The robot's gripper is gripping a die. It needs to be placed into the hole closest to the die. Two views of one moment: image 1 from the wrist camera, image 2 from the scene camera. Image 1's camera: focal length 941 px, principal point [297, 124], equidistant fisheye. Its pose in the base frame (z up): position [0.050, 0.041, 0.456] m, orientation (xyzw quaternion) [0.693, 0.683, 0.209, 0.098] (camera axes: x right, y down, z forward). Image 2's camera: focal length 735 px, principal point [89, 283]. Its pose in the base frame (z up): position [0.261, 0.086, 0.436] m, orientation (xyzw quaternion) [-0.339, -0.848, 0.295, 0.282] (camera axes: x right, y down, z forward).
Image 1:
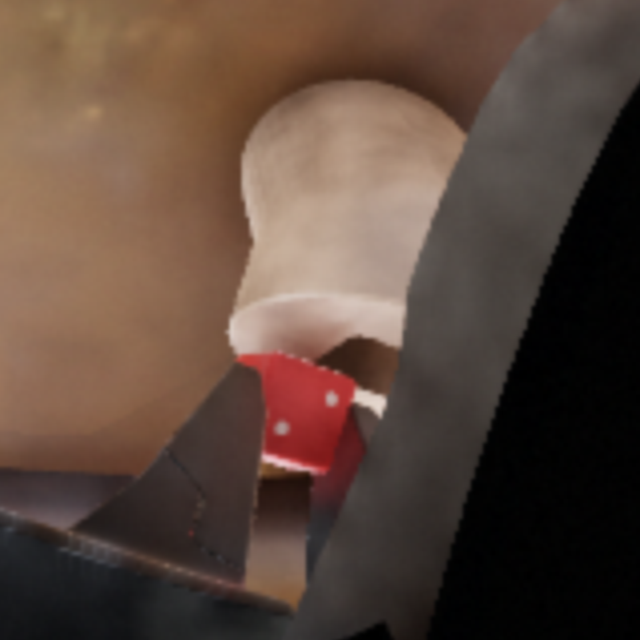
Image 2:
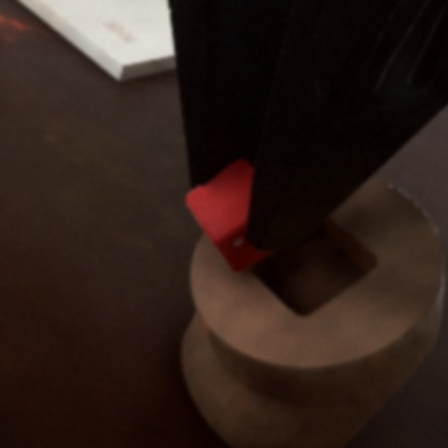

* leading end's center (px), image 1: [297, 365]
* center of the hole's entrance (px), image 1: [388, 373]
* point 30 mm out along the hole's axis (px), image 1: [343, 576]
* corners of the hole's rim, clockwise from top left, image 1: [303, 368], [355, 332], [479, 376], [415, 407]
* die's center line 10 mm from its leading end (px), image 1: [277, 431]
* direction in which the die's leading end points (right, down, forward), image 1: [0.27, -0.88, 0.40]
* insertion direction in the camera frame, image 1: [0.23, -0.79, 0.57]
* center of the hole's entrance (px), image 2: [309, 261]
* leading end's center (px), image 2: [250, 234]
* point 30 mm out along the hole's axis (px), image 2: [289, 152]
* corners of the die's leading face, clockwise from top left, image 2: [206, 230], [264, 192], [299, 238], [237, 278]
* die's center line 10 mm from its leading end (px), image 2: [235, 208]
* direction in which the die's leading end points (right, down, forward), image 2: [0.47, 0.44, 0.77]
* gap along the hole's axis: 1.7 mm
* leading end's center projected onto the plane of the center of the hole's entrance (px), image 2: [252, 239]
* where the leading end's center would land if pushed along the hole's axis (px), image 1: [300, 354]
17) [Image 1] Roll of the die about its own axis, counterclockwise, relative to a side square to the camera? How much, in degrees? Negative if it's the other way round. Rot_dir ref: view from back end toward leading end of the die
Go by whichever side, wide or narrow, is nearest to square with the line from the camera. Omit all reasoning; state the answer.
-25
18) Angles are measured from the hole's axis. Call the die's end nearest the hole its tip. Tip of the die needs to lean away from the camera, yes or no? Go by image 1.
Yes
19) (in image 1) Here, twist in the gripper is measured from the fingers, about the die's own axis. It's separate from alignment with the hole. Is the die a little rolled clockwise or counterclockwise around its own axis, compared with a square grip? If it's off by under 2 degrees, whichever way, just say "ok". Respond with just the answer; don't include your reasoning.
clockwise
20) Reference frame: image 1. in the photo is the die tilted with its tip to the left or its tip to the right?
right
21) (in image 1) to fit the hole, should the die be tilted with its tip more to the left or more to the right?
left
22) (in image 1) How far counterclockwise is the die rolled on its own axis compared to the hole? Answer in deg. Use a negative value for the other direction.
-10
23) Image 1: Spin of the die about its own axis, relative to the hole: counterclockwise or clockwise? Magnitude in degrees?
10 degrees clockwise
